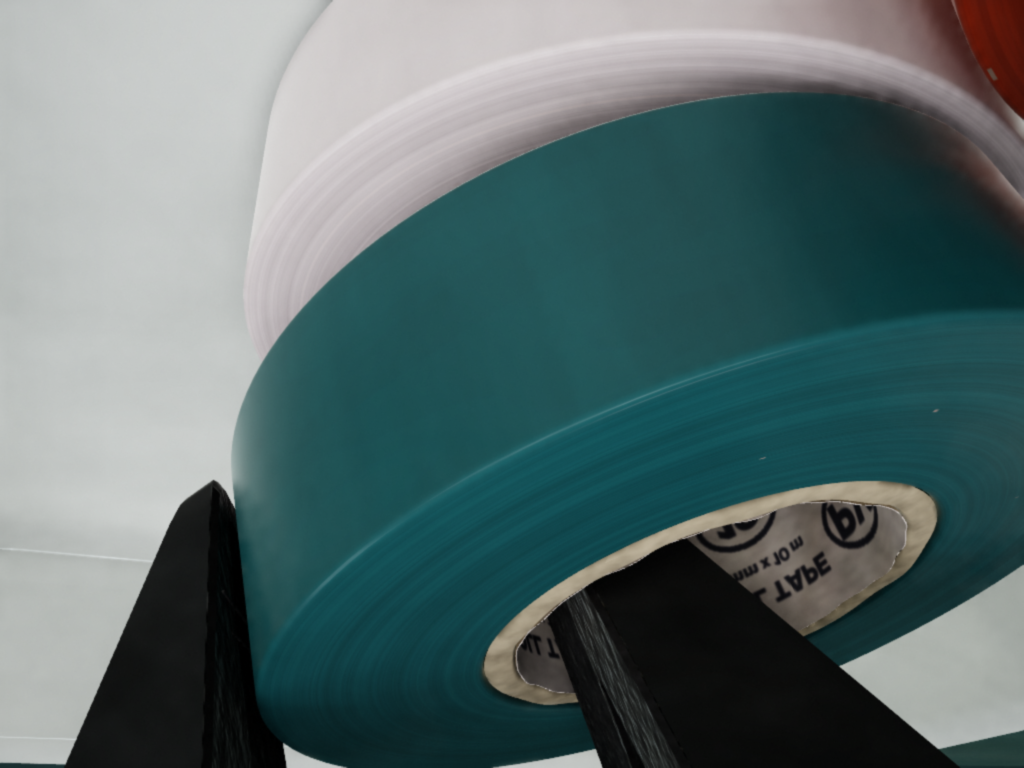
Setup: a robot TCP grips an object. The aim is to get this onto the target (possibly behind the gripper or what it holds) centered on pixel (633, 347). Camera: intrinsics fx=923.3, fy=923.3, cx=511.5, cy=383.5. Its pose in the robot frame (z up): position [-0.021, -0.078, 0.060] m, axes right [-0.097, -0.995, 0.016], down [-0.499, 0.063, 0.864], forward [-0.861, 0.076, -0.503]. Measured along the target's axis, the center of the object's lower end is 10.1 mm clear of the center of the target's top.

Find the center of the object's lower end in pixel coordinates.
[632, 419]
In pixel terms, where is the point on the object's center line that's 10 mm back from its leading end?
[671, 514]
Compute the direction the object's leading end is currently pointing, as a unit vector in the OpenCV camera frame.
[-0.26, -0.78, 0.56]
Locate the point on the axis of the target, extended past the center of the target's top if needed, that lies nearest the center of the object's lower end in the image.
[642, 438]
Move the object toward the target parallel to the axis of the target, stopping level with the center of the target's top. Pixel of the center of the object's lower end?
[623, 326]
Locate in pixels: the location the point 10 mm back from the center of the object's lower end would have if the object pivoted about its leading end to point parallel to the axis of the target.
[641, 522]
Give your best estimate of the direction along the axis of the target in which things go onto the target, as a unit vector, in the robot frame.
[0.00, 0.00, -1.00]
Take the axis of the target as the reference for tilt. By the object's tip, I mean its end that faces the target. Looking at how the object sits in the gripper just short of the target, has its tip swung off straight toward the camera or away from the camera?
Its tip has swung 3° away from the camera.
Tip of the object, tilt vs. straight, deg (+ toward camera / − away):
-3°
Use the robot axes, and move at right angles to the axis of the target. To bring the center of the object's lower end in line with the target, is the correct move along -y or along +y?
-y
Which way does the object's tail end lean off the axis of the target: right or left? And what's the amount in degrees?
15° right
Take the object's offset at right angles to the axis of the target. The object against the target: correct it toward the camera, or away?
away
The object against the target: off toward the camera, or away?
toward the camera
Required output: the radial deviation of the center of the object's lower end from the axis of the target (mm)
4.0
